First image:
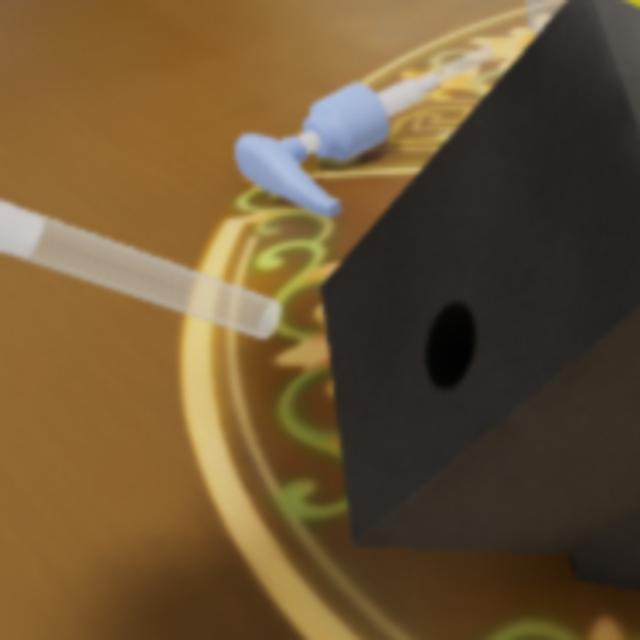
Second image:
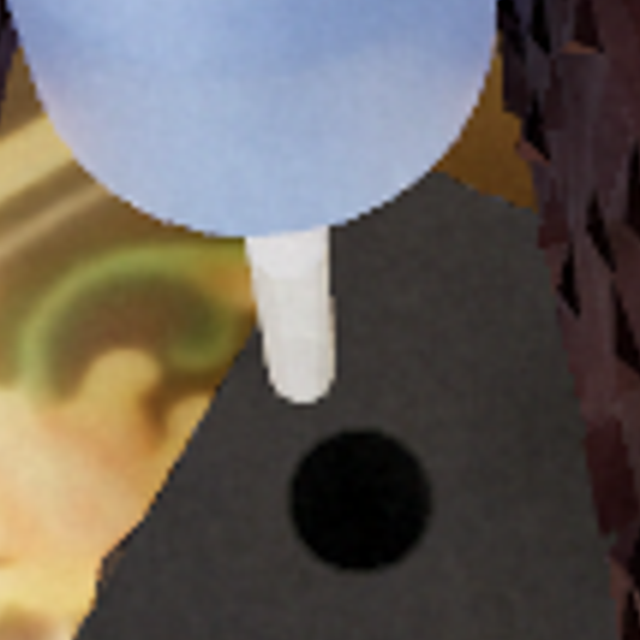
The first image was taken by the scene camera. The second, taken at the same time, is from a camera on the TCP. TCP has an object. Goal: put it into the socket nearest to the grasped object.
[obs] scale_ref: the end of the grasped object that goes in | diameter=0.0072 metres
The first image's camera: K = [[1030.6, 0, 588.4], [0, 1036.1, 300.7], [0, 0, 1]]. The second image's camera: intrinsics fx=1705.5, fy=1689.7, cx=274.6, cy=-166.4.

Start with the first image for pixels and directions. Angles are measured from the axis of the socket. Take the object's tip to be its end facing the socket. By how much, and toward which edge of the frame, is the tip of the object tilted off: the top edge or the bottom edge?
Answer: 8° toward the bottom edge

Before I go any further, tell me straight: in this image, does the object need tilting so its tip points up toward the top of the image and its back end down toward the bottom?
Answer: Yes

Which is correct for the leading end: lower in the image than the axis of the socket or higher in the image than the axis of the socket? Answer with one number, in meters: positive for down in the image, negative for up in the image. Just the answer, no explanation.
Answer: 0.0010

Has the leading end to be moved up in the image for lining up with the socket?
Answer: Yes

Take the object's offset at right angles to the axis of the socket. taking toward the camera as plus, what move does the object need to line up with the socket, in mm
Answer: -3.3 mm
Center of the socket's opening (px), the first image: (450, 345)
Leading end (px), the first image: (269, 320)
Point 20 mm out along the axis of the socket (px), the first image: (318, 321)
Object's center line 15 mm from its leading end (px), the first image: (148, 277)
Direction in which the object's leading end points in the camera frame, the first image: [0.68, 0.32, 0.66]
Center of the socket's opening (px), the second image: (359, 499)
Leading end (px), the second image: (302, 369)
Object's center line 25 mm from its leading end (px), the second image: (288, 255)
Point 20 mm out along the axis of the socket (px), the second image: (352, 403)
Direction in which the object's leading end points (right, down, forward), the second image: [0.04, 0.54, 0.84]
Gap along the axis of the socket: 0.0277 m
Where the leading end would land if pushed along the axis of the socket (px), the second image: (319, 506)
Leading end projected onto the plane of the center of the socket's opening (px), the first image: (461, 354)

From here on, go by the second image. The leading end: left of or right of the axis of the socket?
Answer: Left

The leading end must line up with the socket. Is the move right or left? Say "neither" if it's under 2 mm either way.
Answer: Right
